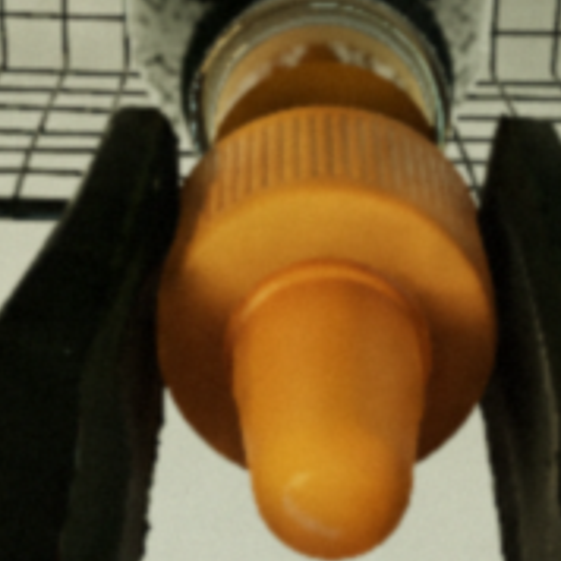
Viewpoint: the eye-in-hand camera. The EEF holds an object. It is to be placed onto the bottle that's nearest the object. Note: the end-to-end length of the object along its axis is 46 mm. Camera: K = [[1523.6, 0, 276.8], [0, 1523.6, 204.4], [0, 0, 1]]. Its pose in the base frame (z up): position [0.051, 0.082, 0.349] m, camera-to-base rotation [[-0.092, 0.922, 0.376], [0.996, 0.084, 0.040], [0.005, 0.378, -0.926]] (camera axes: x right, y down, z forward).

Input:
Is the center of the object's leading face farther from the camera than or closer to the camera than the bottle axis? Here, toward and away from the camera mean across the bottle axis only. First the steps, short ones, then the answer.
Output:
Leading end at (323, 256), bottle at (324, 173)
Gap along the axis ≈ 18.7 mm
Pushed straight on, it lands at (317, 186)
Its miss has a component of 12.8 px farther from the camera
Scale that way ≈ 8.47 px/mm
Offset = 12.8 / 8.47 = 1.5 mm
Answer: Farther
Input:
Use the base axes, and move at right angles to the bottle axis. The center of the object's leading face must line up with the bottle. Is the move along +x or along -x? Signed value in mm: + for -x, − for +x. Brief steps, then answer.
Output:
Move right ≈ 0.9 mm, along [-0.18, 0.98, 0.00]
Move farther from the camera ≈ -1.5 mm, along [0.98, 0.18, 0.00]
x: 0.9 × -0.18 + -1.5 × 0.98 = -1.6 mm
Answer: 1.6
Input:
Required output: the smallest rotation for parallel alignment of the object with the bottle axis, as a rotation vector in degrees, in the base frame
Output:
[-1, 0, 0]
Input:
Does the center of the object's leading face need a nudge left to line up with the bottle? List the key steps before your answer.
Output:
Leading end at (323, 256), bottle at (324, 173)
Gap along the axis ≈ 18.7 mm
Pushed straight on, it lands at (317, 186)
Its miss has a component of 7.8 px left
Scale that way ≈ 9.1 px/mm
Offset = 7.8 / 9.1 = 0.9 mm
Answer: No
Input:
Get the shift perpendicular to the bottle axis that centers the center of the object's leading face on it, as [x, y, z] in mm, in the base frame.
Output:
[-1.6, 0.6, 0.0]
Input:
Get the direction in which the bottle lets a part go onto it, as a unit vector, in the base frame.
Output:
[0.00, 0.00, -1.00]
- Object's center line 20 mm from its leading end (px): (328, 351)
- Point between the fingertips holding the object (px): (325, 180)
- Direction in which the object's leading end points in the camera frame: [0.01, -0.38, 0.93]
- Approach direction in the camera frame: [-0.01, -0.38, 0.93]
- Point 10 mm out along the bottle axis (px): (327, 208)
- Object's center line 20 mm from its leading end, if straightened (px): (330, 350)
